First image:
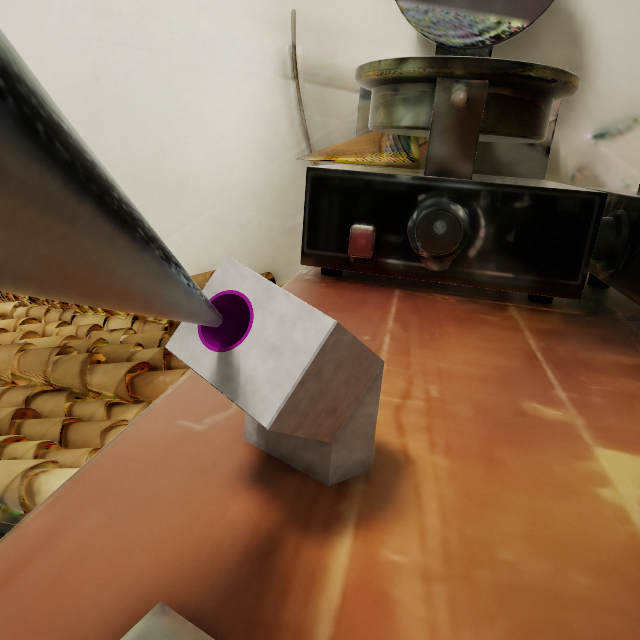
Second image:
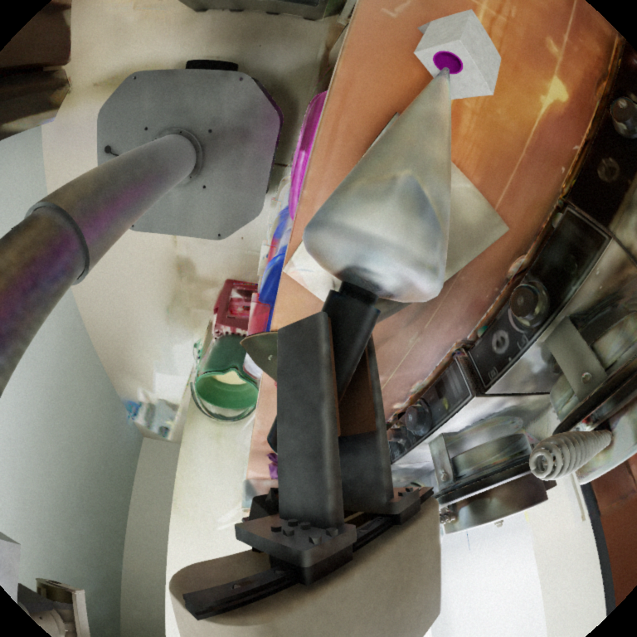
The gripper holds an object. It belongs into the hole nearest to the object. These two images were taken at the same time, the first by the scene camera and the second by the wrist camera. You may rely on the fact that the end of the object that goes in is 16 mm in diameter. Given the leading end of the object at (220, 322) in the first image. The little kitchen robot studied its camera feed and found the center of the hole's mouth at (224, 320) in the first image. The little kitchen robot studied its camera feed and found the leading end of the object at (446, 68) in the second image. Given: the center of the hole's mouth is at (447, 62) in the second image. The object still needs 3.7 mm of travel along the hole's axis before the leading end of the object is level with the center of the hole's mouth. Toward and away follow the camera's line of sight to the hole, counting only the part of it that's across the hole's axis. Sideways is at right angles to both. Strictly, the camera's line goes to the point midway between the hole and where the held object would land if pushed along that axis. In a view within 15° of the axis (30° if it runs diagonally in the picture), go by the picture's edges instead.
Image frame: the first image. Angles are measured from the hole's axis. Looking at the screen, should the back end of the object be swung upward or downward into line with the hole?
downward
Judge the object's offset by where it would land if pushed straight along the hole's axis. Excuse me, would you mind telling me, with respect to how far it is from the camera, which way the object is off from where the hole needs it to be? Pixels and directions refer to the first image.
Too near the camera
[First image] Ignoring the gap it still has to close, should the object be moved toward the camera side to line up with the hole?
No
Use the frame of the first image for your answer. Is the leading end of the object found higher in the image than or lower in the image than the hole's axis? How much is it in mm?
lower, 1.3 mm
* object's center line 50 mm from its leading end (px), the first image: (91, 247)
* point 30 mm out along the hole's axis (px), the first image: (160, 285)
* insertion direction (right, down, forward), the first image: [0.37, 0.29, 0.88]
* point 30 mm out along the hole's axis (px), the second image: (437, 88)
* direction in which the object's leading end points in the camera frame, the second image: [0.39, -0.92, -0.06]
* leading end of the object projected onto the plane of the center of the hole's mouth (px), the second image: (447, 65)
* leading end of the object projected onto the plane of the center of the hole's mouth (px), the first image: (226, 326)
